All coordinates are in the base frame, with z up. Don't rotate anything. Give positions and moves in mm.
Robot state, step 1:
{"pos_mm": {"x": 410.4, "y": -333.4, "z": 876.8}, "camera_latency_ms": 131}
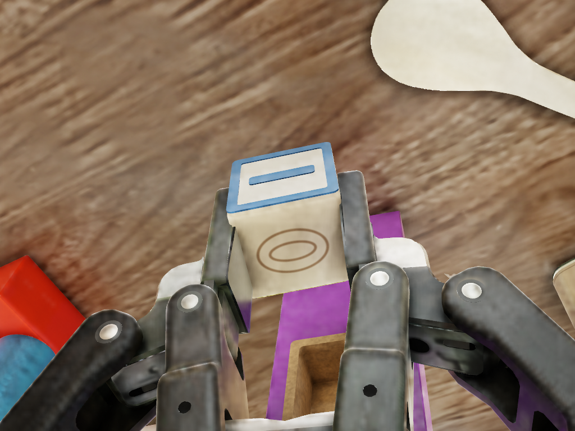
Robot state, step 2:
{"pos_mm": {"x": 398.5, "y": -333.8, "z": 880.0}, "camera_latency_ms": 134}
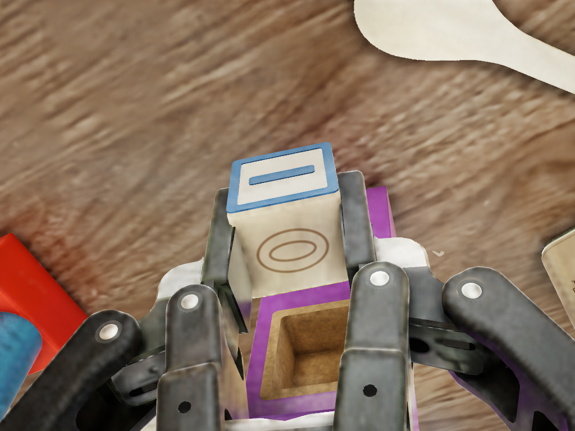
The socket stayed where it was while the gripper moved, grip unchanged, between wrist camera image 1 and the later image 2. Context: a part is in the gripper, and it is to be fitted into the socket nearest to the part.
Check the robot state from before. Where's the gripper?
{"x": 398.5, "y": -333.8, "z": 880.0}

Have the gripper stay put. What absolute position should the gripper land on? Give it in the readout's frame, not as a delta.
{"x": 398.5, "y": -333.8, "z": 880.0}

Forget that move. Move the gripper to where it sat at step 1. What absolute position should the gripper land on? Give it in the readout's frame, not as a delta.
{"x": 410.4, "y": -333.4, "z": 876.8}
